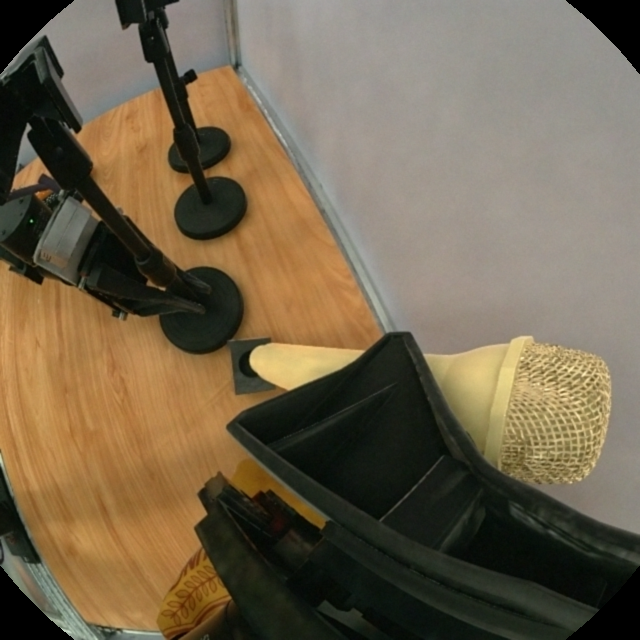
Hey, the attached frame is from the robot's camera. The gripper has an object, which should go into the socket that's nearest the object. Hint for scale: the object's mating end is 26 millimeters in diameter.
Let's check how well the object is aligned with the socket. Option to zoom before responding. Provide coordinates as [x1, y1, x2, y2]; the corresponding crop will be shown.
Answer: [220, 310, 330, 420]
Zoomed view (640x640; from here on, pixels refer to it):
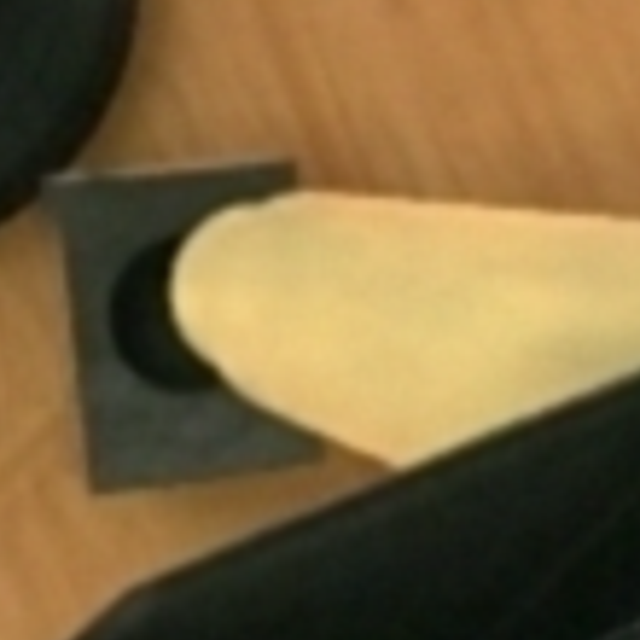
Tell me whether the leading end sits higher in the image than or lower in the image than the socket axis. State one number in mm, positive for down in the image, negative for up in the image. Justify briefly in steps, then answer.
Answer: Leading end at [247, 288], socket at [187, 315]
Gap along the axis ≈ 32.3 mm
Pushed straight in, it lands at [204, 268]
Its miss has a component of 46.6 px up in the image
Scale that way ≈ 5.83 px/mm
Offset = 46.6 / 5.83 = 8.0 mm
Final answer: -8.0
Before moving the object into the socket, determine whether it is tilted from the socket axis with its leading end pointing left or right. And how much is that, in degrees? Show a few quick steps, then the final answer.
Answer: Leading end at [247, 288]
50 mm back along its center line: [406, 329]
If it were straight, that would be at [340, 331]
The difference has a component of 67.7 px right
At about 7.72 px/mm, that's 67.7 / 7.72 = 8.8 mm
Its back end leans asin(8.8 / 50) = 10° that way, so its leading end points left
Final answer: 10° left
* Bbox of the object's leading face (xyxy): [170, 205, 321, 369]
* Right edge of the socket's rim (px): [266, 312]
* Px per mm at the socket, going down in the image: 5.8
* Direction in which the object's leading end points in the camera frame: [-0.57, 0.02, 0.82]
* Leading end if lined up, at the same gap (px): [228, 341]
